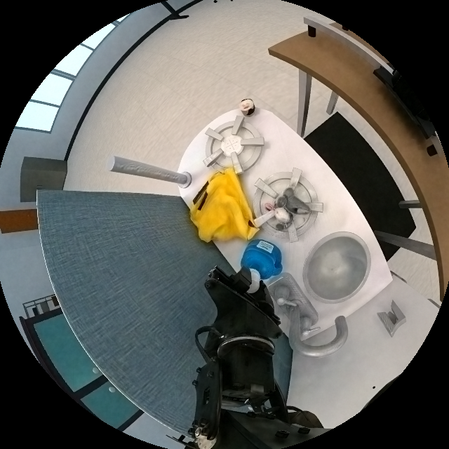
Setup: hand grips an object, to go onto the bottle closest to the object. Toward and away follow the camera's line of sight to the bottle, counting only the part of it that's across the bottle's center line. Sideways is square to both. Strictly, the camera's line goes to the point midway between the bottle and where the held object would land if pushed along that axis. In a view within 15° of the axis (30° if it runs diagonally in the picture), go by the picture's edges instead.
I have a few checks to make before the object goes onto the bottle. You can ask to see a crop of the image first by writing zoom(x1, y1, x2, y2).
zoom(180, 220, 280, 320)
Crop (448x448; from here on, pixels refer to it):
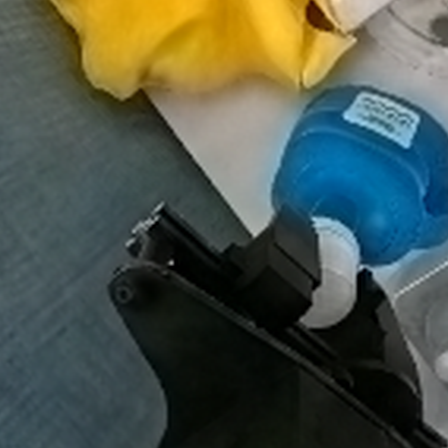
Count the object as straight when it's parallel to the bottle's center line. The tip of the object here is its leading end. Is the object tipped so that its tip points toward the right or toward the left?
Its tip points toward the left.
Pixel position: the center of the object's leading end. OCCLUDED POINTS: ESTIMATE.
[315, 254]
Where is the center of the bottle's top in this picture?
[329, 229]
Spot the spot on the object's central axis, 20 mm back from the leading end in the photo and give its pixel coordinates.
[318, 291]
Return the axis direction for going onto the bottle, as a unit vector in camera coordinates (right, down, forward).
[0.37, -0.08, 0.93]
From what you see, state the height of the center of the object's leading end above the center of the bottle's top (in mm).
18.4 mm
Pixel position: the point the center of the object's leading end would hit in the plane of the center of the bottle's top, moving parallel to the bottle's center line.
[328, 232]
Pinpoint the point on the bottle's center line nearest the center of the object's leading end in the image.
[316, 251]
